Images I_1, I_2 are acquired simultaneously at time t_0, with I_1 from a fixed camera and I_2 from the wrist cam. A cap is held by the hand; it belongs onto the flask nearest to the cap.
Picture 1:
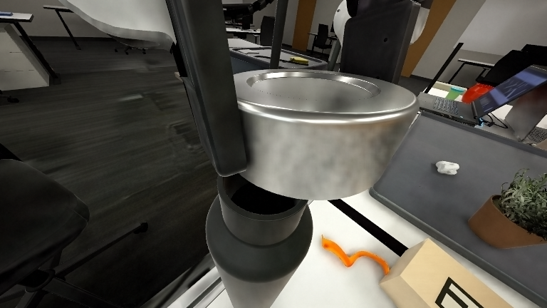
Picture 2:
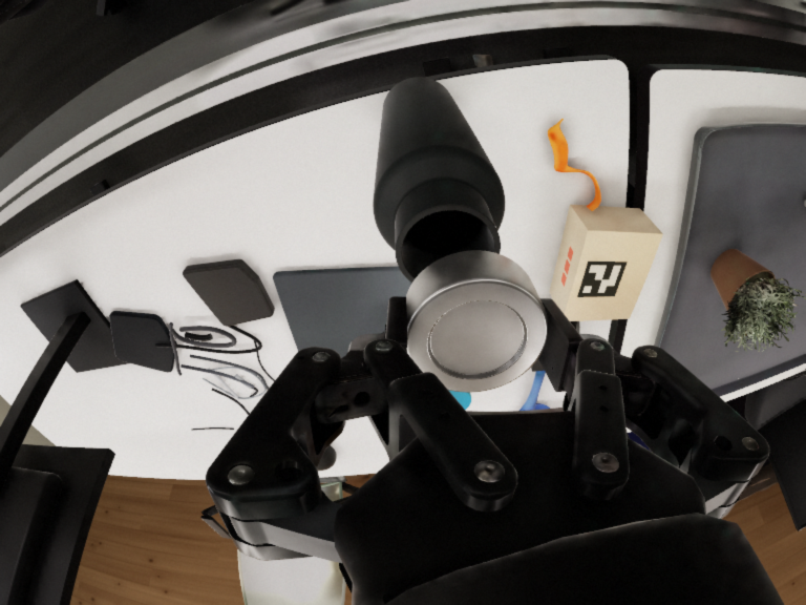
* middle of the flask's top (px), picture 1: (265, 176)
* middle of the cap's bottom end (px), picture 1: (300, 142)
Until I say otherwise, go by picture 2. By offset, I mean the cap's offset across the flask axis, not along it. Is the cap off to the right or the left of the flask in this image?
The right
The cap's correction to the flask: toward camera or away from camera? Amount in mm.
Toward camera, 12.2 mm.
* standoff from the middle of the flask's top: 27.2 mm
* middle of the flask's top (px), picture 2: (448, 252)
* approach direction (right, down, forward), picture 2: [-0.02, -0.65, 0.76]
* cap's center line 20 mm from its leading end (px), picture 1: (308, 87)
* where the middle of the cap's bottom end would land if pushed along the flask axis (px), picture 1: (289, 186)
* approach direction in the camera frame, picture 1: [-0.10, 0.76, 0.65]
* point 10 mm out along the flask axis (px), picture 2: (450, 264)
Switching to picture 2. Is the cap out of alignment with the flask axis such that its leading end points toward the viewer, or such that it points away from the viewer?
away
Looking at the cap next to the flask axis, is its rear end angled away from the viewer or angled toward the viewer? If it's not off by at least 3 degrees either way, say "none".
toward
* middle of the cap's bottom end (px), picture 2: (470, 309)
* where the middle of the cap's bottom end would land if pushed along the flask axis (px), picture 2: (462, 271)
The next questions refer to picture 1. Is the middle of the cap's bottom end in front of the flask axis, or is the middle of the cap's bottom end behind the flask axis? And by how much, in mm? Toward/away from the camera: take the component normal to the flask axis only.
in front, 3.5 mm
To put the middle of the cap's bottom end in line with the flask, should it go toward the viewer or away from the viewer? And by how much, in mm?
away, 3.5 mm
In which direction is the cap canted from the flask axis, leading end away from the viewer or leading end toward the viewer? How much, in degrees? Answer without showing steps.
toward, 4 degrees
